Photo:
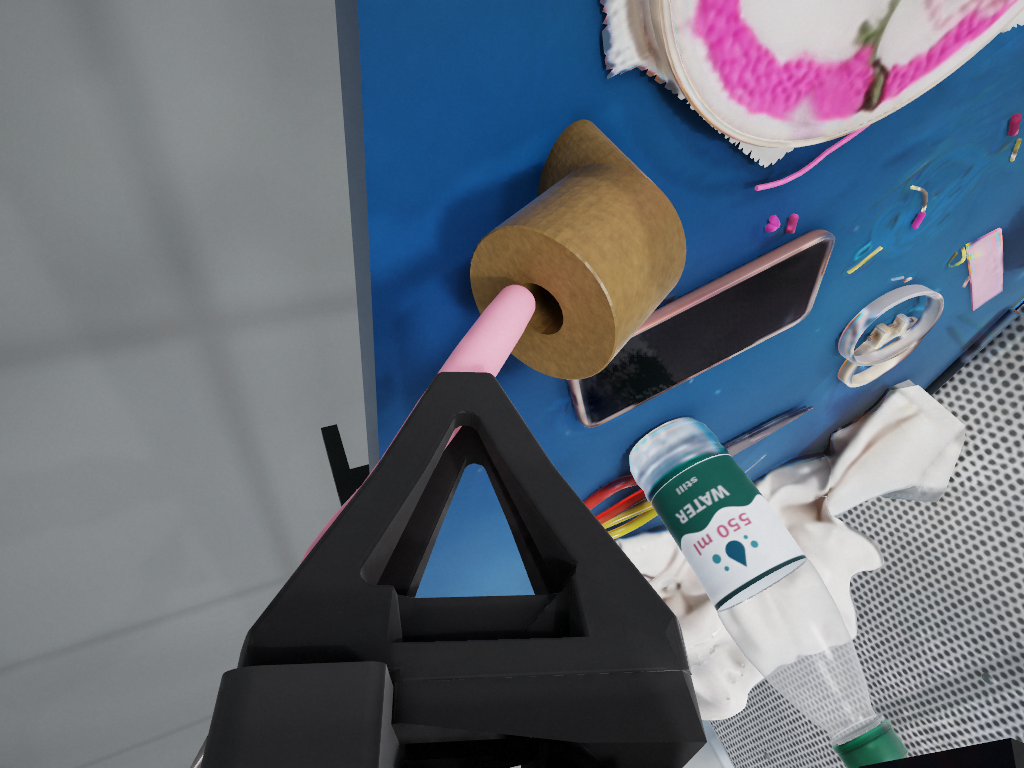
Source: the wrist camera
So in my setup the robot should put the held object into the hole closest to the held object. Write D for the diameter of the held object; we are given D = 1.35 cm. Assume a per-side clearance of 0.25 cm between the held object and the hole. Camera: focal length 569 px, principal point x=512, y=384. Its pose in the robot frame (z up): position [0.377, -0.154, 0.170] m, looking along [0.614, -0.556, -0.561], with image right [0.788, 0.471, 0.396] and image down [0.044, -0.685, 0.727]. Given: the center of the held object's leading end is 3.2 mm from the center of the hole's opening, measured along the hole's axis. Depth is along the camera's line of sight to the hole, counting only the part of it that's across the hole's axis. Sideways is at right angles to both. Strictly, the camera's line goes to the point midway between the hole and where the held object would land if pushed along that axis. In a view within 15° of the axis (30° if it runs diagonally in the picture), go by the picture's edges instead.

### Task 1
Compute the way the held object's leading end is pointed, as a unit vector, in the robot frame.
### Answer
[0.67, 0.33, -0.67]
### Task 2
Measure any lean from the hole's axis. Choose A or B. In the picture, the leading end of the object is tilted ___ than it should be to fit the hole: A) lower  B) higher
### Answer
B
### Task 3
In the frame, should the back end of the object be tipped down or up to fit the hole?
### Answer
up
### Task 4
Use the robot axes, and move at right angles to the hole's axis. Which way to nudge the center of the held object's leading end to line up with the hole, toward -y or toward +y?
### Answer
-y
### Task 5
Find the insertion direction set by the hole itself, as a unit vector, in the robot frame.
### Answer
[0.77, 0.38, -0.51]
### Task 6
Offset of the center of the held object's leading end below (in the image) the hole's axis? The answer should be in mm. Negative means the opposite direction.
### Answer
-6.2
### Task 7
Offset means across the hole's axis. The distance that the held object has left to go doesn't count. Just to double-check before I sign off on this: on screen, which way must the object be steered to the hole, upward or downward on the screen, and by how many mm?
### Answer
Downward, 6.2 mm
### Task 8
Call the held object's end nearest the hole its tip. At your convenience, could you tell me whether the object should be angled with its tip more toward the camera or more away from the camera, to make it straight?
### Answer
Toward
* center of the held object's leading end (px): x=519, y=298
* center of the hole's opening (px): x=537, y=309
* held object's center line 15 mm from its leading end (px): x=498, y=329
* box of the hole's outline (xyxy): [513, 282, 563, 334]
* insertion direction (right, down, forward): [0.59, -0.59, 0.55]
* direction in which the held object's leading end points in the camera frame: [0.42, -0.68, 0.60]
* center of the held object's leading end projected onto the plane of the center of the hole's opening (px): x=525, y=293
